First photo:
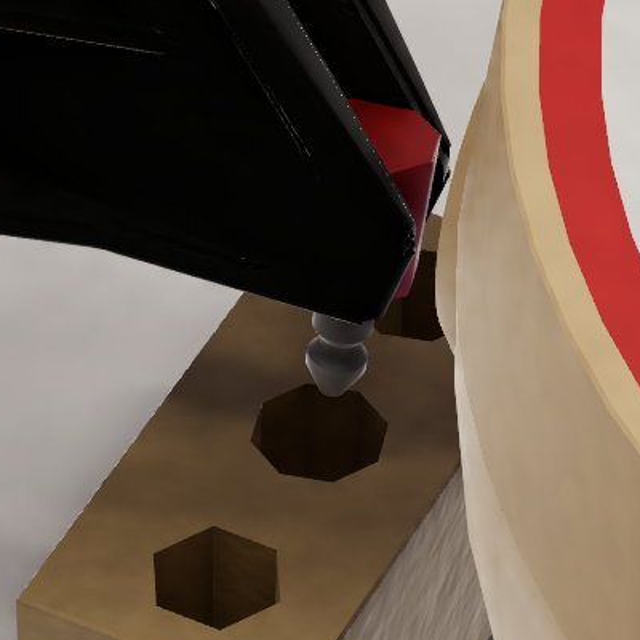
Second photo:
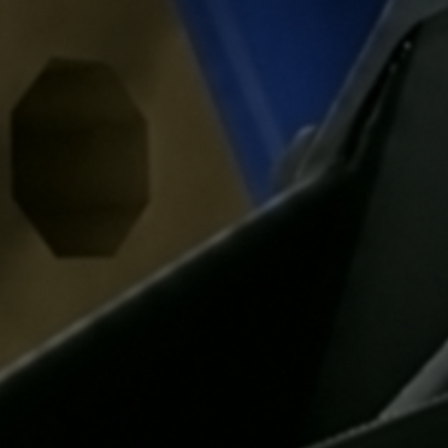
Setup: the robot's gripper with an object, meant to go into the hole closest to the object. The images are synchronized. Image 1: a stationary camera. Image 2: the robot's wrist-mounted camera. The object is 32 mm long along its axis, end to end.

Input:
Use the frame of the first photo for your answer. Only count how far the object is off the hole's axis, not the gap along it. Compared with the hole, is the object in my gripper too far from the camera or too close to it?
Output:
It's too close to the camera.
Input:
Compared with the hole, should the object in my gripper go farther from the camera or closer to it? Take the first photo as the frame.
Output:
It should go farther from the camera.
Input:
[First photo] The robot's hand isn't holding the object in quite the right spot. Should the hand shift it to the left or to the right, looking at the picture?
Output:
It should shift it to the left.
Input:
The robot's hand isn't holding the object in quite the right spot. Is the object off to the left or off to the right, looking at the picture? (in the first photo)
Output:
It's off to the right.
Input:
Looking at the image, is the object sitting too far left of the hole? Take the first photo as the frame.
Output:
No
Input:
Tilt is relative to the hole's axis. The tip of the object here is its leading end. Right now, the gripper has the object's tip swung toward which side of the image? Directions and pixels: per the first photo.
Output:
Left
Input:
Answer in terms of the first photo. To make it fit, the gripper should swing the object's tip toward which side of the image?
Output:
Right
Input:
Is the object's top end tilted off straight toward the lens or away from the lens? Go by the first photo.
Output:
Away from the lens, 7.9 degrees.
